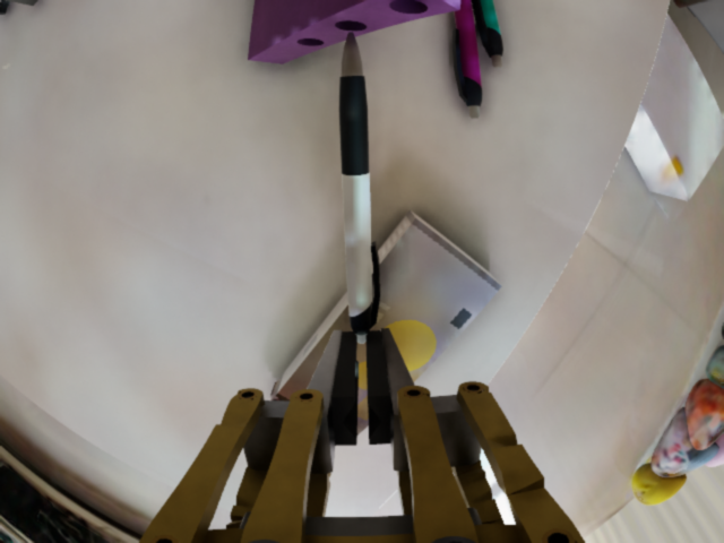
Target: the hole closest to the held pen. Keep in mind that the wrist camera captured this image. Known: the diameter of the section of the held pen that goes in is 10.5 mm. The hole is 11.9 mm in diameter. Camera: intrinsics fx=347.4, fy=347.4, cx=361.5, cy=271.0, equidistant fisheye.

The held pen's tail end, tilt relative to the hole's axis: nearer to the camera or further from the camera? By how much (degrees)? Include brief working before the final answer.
If it were straight, the held pen would be seen about 71° from end-on
It's seen about 79° from end-on
Its tail end leans 79 - 71 = 8° further from the camera, so its leading end points nearer to the camera
Final answer: 8° further
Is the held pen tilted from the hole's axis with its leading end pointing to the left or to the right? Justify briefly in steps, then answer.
Leading end at (350, 32)
50 mm back along its center line: (355, 160)
If it were straight, that would be at (340, 161)
The difference has a component of 14.8 px to the right
At about 2.66 px/mm, that's 14.8 / 2.66 = 5.6 mm
Its tail end leans asin(5.6 / 50) = 6° that way, so its leading end points to the left
Final answer: left
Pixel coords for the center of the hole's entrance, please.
(350, 26)
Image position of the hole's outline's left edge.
(334, 25)
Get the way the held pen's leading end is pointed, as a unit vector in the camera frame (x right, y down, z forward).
[-0.03, -0.88, -0.48]
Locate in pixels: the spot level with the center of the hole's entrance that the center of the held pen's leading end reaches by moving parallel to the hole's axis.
(351, 23)
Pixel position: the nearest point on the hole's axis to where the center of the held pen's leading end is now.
(349, 34)
